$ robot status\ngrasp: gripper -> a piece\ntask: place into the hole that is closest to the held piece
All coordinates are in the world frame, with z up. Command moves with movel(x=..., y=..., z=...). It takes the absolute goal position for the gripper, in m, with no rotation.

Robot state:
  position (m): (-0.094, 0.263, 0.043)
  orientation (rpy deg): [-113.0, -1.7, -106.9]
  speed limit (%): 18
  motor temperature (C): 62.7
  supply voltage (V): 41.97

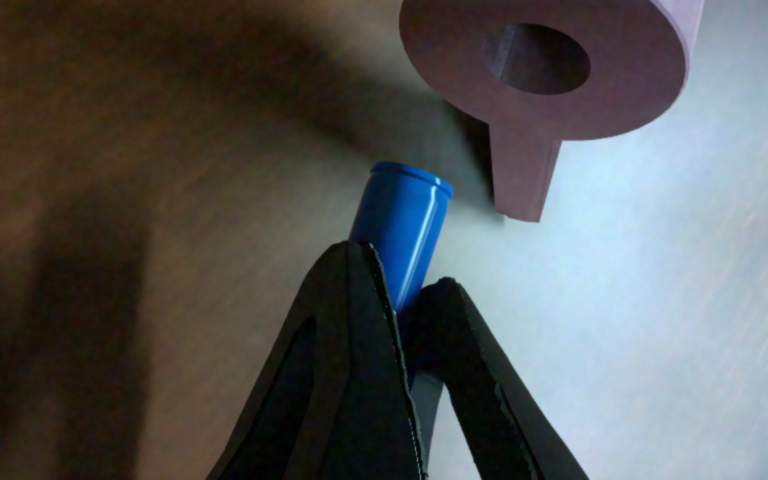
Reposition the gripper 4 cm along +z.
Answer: movel(x=-0.094, y=0.263, z=0.083)
